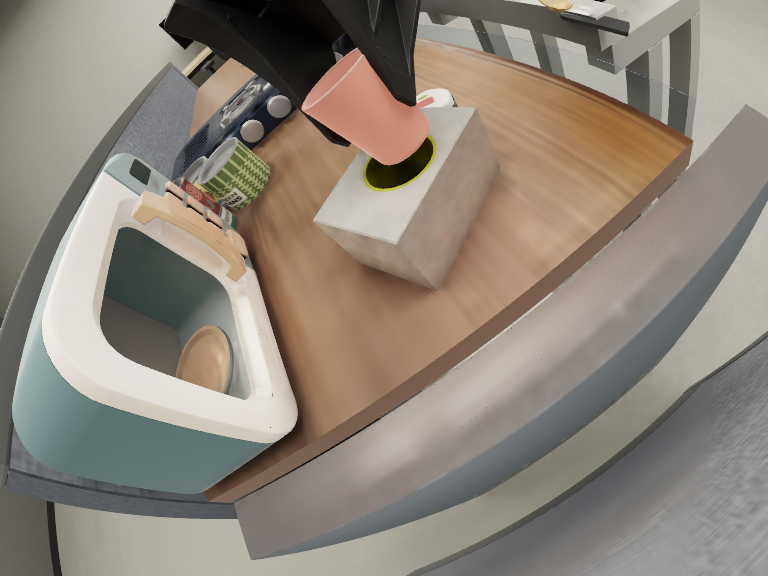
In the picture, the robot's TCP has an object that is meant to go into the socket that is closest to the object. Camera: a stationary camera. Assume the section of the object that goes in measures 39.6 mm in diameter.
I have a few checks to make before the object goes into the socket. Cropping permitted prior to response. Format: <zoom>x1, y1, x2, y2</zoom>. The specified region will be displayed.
<zoom>270, 30, 490, 250</zoom>
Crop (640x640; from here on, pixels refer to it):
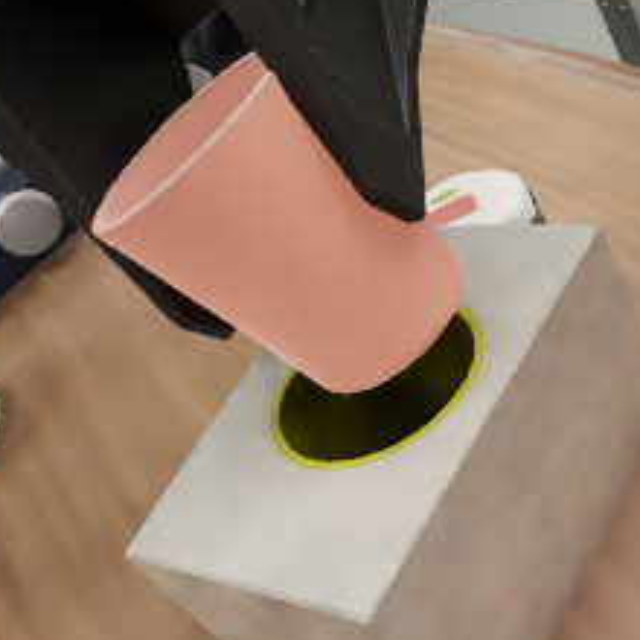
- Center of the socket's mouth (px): [373, 377]
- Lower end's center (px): [396, 327]
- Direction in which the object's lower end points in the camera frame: [0.66, 0.43, 0.61]
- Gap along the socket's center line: 6.7 mm
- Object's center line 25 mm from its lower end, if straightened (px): [327, 224]
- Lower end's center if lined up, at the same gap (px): [355, 352]
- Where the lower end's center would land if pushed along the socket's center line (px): [412, 352]
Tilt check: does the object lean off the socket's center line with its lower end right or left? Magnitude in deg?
10° right
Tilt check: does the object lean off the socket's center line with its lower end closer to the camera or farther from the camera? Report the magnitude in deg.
9° closer
